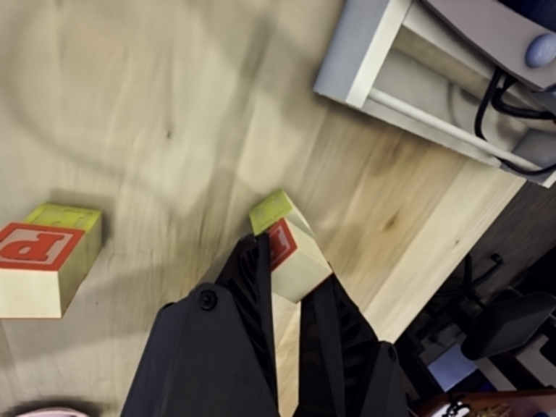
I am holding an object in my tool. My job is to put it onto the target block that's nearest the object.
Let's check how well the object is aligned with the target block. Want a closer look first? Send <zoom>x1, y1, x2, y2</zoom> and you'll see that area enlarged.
<zoom>200, 190, 340, 330</zoom>
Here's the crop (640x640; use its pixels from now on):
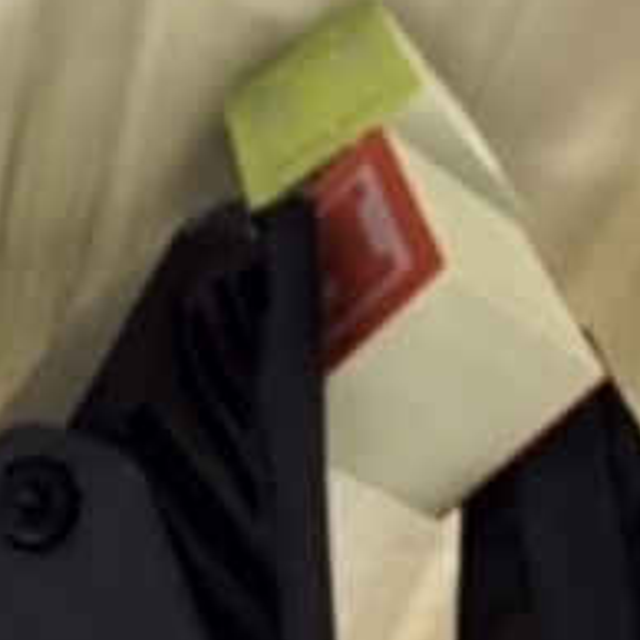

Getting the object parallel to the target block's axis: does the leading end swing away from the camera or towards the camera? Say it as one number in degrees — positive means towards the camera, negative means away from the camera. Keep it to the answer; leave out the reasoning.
+1

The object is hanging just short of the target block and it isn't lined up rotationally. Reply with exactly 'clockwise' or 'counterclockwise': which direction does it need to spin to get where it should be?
clockwise

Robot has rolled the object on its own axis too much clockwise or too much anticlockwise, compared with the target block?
anticlockwise

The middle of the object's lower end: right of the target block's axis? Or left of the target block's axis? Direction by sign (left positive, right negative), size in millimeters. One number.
+4

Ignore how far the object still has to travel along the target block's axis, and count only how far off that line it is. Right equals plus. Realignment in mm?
4 mm

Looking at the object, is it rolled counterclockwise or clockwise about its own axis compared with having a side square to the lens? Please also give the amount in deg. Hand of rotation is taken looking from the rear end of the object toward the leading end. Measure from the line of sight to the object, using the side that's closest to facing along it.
28° counterclockwise

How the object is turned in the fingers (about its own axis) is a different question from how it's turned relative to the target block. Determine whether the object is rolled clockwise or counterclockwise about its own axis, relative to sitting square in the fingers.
clockwise
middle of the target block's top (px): (396, 214)
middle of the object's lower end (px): (381, 250)
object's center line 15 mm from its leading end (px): (409, 323)
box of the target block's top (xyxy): [250, 86, 530, 327]
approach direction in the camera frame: [-0.24, -0.51, 0.83]
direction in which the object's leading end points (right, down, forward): [-0.22, -0.49, 0.84]
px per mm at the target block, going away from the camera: 5.4
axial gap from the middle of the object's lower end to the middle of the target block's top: 6 mm
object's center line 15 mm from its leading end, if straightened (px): (411, 324)
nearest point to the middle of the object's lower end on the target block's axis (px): (408, 240)
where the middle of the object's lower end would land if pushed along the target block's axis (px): (370, 223)
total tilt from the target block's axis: 1°
